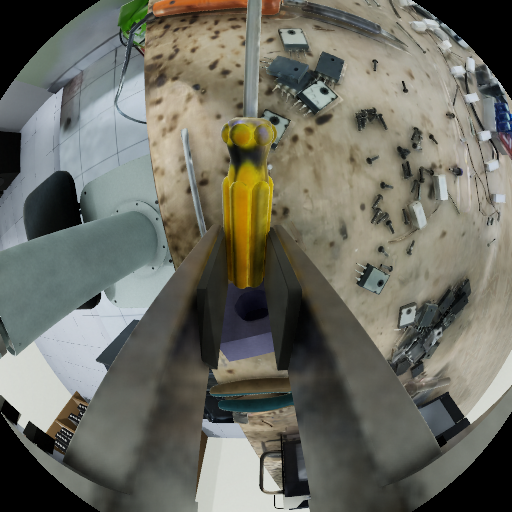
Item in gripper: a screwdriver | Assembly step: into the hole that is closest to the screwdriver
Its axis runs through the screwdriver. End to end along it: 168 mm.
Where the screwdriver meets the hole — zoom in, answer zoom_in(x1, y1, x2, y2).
zoom_in(110, 100, 360, 350)
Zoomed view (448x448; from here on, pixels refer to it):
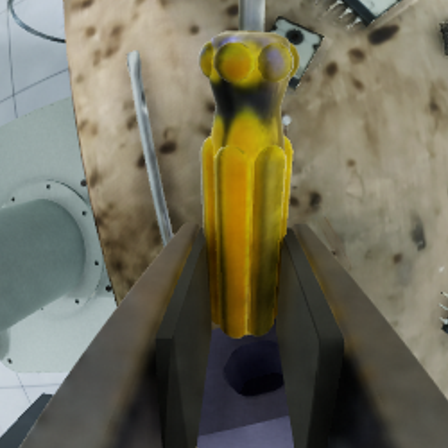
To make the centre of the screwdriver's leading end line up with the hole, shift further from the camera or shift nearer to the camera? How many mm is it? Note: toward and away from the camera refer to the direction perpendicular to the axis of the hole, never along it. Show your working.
Leading end at (244,320), hole at (257,366)
Gap along the axis ≈ 10.8 mm
Pushed straight in, it lands at (252,346)
Its miss has a component of 21.1 px further from the camera
Scale that way ≈ 2.62 px/mm
Offset = 21.1 / 2.62 = 8.1 mm
Answer: Nearer, 8.1 mm
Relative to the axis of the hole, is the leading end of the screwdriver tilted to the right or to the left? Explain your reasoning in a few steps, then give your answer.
Leading end at (244,320)
50 mm back along its center line: (247,134)
If it were straight, that would be at (191,140)
The difference has a component of 54.9 px to the right
At about 5.02 px/mm, that's 54.9 / 5.02 = 10.9 mm
Its back end leans asin(10.9 / 50) = 13° that way, so its leading end points to the left
Answer: Left
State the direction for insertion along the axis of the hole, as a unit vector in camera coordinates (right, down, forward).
[0.19, 0.78, 0.60]
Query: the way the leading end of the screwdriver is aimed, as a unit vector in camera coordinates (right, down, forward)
[-0.04, 0.79, 0.61]
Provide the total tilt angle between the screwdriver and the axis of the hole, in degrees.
13 deg
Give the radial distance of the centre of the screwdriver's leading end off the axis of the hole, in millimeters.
8.1 mm
